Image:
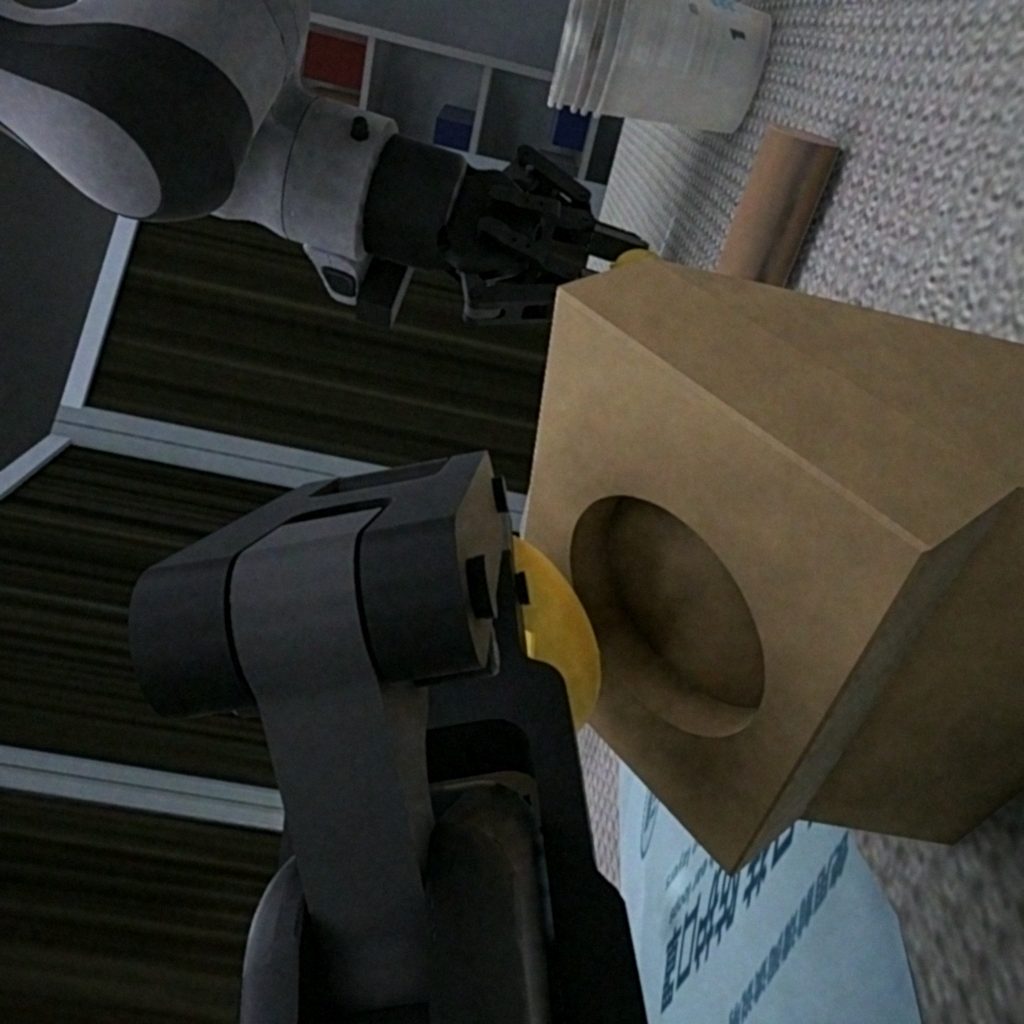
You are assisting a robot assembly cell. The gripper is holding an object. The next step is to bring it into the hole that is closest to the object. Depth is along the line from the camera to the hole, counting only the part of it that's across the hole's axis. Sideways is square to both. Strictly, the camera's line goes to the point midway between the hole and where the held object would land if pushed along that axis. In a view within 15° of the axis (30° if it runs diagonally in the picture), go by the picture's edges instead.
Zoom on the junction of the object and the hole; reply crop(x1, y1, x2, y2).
crop(380, 280, 940, 840)
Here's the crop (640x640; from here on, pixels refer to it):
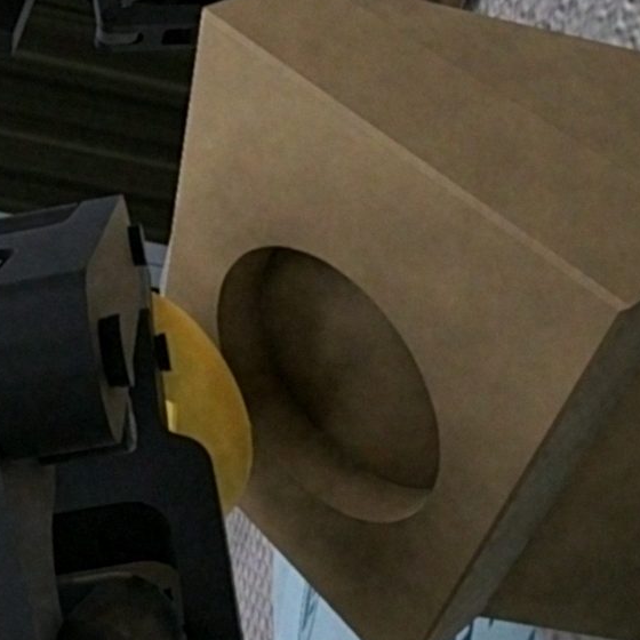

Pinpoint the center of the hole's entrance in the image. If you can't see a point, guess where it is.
[316, 386]

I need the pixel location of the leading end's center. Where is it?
[186, 385]

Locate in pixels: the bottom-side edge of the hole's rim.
[398, 520]

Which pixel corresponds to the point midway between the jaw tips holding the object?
[111, 398]

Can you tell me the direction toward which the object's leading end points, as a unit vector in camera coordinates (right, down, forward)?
[0.79, -0.38, 0.48]

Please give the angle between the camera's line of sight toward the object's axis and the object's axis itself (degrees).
62.6°

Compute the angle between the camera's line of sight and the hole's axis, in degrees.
55.6°

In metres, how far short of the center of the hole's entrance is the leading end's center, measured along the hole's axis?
0.0083 m

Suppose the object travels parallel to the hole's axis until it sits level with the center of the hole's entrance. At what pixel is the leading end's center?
[222, 365]

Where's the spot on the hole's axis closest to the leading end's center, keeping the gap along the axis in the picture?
[278, 409]

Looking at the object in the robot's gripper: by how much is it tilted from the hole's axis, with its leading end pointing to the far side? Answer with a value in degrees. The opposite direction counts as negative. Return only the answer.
-0.7

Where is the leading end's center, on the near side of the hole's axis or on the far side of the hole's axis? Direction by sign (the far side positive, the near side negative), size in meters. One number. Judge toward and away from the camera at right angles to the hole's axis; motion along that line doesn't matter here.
0.0221

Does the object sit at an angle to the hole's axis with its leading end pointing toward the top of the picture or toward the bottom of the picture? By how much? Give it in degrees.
Up, 0.3°

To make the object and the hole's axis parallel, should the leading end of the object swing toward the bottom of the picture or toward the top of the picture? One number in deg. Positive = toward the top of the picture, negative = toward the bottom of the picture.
-0.3

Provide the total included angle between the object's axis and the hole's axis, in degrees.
0.8°
